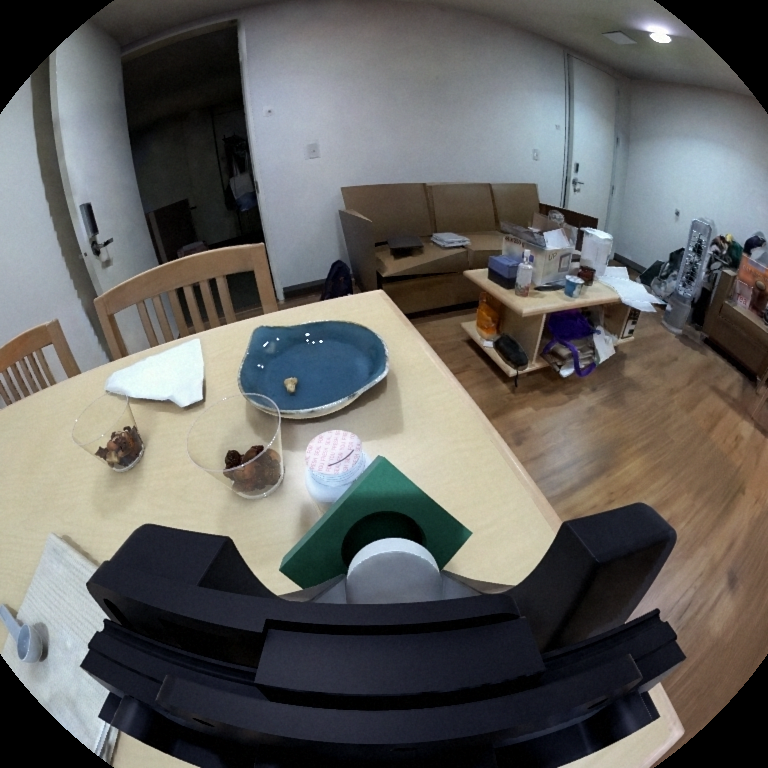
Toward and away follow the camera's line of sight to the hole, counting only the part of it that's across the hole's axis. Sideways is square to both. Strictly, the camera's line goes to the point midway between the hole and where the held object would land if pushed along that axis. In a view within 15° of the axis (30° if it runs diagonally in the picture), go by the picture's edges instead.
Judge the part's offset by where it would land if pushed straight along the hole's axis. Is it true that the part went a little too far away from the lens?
Yes
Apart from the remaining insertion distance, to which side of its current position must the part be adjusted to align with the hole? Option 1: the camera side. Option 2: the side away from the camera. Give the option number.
1
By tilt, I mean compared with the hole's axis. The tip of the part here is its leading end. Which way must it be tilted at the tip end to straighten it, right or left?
left
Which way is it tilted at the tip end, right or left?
right
